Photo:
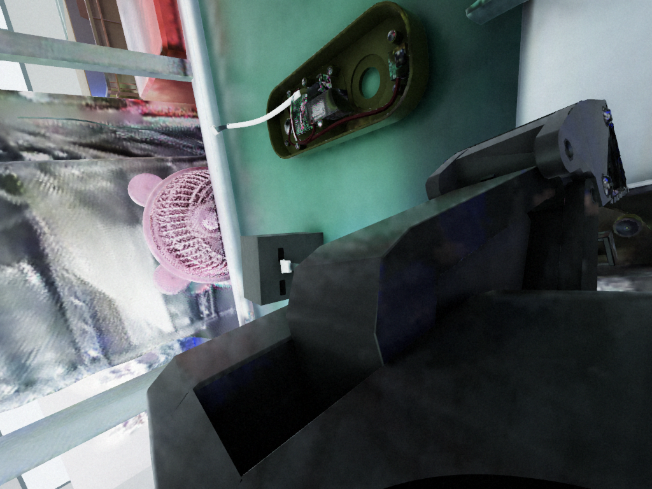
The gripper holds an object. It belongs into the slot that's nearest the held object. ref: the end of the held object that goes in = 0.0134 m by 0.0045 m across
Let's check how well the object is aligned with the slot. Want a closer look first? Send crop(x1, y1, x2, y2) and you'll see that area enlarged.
crop(220, 220, 320, 320)
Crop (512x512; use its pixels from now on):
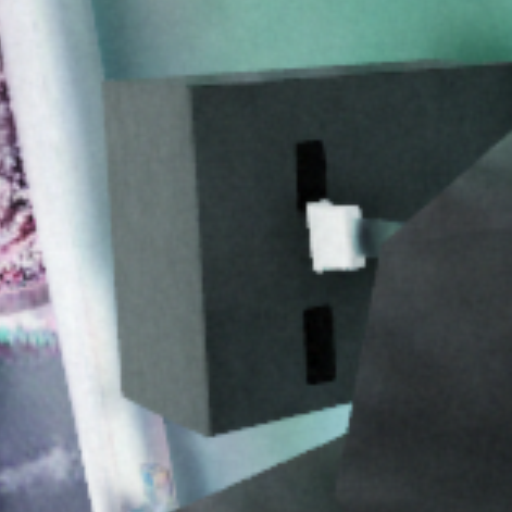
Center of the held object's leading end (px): [316, 236]
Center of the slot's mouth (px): [311, 180]
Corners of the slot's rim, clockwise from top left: [294, 142], [324, 139], [328, 217], [298, 221]
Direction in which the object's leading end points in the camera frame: [-0.62, 0.13, 0.78]
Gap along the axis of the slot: 7 mm
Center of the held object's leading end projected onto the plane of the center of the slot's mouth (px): [298, 232]
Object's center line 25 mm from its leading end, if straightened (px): [387, 252]
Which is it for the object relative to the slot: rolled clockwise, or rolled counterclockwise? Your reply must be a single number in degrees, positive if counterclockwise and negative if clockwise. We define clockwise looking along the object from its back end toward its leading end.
1.2
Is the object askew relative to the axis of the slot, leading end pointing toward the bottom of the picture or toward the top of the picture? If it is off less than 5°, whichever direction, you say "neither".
Down
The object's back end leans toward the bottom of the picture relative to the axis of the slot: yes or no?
No
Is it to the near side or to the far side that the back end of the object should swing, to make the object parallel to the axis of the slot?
Far side
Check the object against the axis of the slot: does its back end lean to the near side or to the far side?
Near side
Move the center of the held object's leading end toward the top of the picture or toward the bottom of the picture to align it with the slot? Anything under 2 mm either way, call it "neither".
Up
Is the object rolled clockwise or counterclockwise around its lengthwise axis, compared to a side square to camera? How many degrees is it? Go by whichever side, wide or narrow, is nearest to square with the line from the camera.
Counterclockwise, 2.2°
